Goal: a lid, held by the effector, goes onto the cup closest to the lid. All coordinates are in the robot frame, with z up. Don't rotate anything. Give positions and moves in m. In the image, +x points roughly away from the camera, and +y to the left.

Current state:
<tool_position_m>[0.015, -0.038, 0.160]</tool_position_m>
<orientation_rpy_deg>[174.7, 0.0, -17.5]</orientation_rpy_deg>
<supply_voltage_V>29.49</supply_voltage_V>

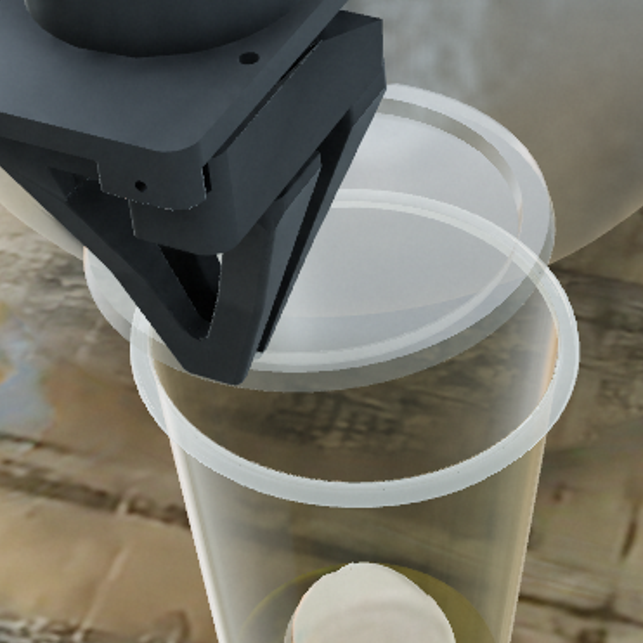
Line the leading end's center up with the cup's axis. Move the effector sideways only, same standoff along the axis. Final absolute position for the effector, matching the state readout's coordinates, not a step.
[0.006, -0.049, 0.160]
